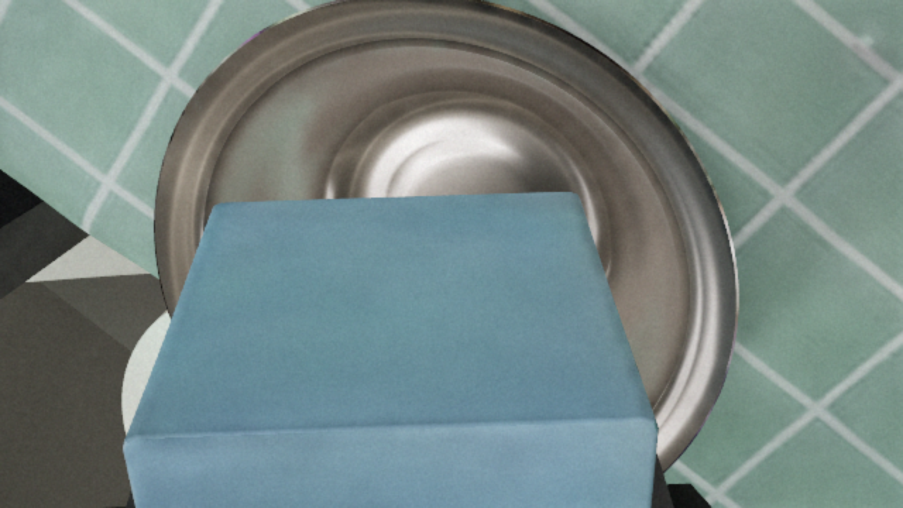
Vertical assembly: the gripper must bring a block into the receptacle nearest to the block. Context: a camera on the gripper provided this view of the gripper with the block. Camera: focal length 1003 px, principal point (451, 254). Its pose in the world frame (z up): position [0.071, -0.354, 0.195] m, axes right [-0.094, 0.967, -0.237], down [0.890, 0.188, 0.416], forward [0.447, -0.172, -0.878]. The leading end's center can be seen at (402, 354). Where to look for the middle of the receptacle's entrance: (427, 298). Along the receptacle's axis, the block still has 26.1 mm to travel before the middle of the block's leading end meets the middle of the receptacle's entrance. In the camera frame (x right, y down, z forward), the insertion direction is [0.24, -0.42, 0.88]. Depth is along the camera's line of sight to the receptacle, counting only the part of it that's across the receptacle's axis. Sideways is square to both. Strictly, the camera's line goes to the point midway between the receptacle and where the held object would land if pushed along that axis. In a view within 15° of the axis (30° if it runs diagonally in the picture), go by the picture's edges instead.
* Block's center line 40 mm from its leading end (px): (401, 489)
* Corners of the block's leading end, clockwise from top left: (209, 199), (580, 189), (565, 484), (251, 495)
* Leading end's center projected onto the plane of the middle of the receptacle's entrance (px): (435, 295)
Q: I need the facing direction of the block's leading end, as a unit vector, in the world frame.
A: [-0.02, -0.27, -0.96]
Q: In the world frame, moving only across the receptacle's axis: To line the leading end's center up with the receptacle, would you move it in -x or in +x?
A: +x
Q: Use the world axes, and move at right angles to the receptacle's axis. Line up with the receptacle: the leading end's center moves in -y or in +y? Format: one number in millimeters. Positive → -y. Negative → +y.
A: 1.7
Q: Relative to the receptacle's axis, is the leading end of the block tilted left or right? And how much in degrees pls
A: Left, 15°
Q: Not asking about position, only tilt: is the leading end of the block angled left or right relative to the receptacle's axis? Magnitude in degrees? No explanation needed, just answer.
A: Left, 15°
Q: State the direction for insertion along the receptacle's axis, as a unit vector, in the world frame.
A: [0.00, 0.00, -1.00]
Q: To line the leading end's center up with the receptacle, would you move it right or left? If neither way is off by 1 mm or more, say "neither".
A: Left
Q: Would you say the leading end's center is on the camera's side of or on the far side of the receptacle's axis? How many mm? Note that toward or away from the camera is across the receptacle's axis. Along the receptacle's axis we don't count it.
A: Camera's side, 1.5 mm
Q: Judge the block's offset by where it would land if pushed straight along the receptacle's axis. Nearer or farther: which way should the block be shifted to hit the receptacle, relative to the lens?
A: Farther
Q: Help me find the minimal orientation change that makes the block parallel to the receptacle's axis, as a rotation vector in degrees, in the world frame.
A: [16, -1, 0]
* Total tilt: 16°
